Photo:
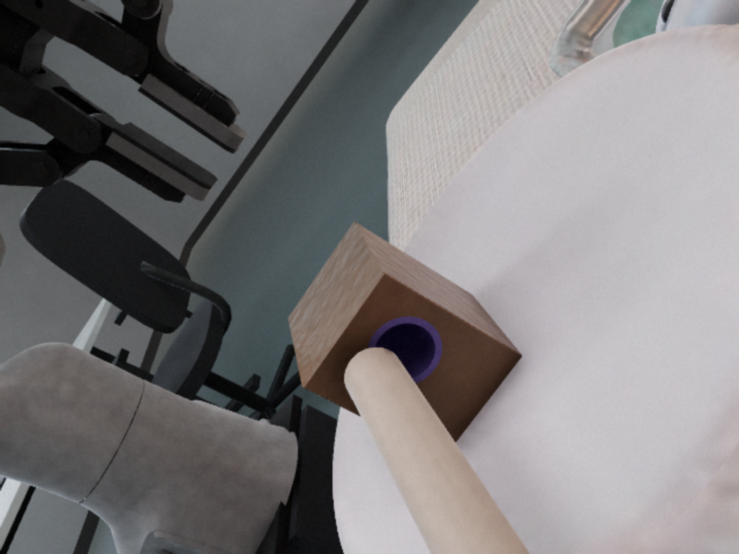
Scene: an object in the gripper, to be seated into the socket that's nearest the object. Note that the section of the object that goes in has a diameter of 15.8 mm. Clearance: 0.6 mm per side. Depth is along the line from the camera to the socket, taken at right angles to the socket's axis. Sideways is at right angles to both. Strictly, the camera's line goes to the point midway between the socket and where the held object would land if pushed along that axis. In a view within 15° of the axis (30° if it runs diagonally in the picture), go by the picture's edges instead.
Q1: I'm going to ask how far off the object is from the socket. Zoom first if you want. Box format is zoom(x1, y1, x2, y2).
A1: zoom(270, 270, 520, 520)
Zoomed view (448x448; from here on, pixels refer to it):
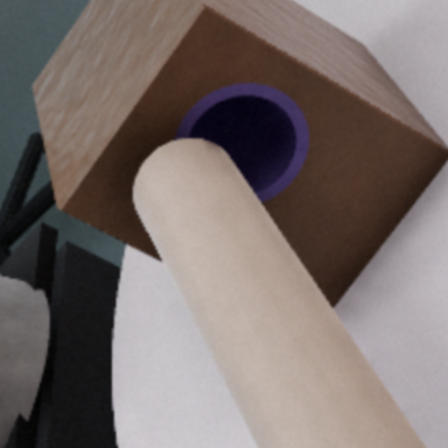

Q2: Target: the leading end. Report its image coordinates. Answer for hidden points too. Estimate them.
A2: (180, 179)

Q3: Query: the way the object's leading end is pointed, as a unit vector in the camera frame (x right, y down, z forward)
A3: [-0.29, -0.38, 0.88]

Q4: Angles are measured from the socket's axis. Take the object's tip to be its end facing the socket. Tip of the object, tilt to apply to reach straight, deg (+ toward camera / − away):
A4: -4°

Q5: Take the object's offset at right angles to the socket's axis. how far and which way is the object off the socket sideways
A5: 10.3 mm left

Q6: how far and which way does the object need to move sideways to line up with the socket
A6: 10.3 mm right

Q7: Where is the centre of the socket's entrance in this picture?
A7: (241, 146)

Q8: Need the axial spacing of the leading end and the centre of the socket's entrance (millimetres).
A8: 3.0 mm

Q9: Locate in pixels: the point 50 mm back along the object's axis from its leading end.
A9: (305, 390)

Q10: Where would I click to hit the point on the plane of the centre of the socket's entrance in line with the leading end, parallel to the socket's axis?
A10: (177, 169)

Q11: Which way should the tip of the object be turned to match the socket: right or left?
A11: Right

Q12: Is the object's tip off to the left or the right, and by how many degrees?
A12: The left, 5°

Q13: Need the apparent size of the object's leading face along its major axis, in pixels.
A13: 103 px

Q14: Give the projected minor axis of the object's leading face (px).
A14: 85 px

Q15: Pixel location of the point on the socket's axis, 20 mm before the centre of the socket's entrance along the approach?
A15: (274, 211)

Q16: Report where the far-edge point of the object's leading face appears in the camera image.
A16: (198, 217)
